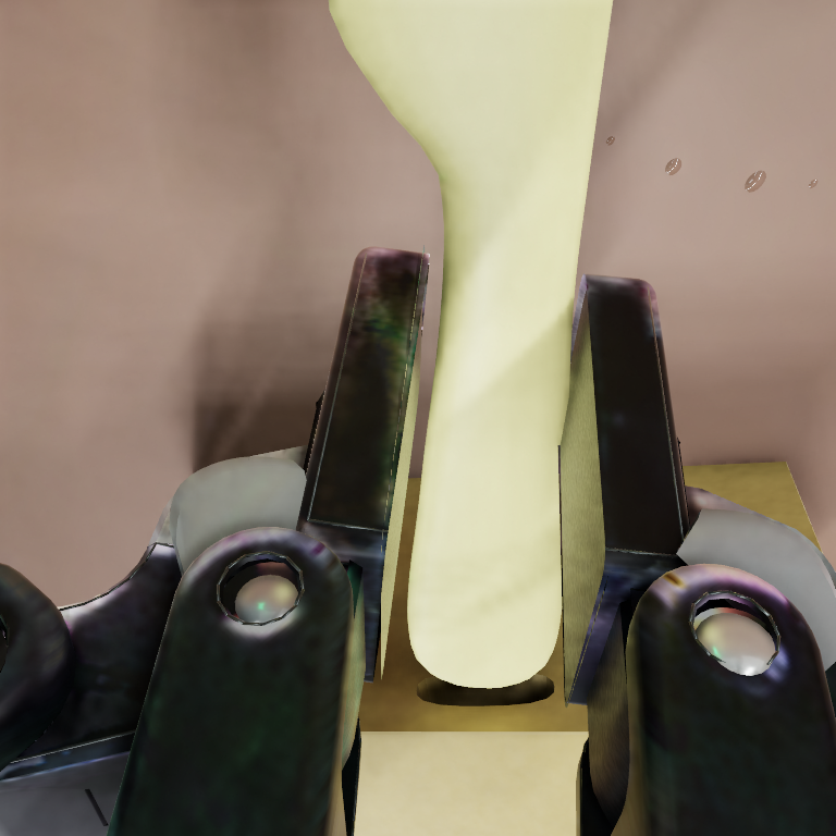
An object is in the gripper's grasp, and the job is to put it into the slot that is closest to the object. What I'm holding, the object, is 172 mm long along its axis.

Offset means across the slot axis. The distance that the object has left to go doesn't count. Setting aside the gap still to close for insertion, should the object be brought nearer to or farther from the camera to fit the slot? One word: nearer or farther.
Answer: farther

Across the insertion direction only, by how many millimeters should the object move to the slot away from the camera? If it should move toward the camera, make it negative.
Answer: +1.7 mm

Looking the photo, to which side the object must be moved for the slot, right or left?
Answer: Right

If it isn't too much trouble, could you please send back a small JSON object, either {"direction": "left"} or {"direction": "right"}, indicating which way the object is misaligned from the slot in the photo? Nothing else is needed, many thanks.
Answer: {"direction": "left"}

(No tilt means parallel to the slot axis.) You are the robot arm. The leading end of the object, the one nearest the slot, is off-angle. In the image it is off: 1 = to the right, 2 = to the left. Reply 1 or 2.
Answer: 2

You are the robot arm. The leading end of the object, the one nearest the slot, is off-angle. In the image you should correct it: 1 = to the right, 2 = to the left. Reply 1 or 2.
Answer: 1

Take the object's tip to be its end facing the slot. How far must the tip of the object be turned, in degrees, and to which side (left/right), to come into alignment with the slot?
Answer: 6.9 degrees, right

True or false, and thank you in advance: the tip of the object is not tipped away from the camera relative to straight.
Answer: False

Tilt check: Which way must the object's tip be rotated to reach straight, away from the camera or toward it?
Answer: The tip must be rotated 8.8° toward the camera.
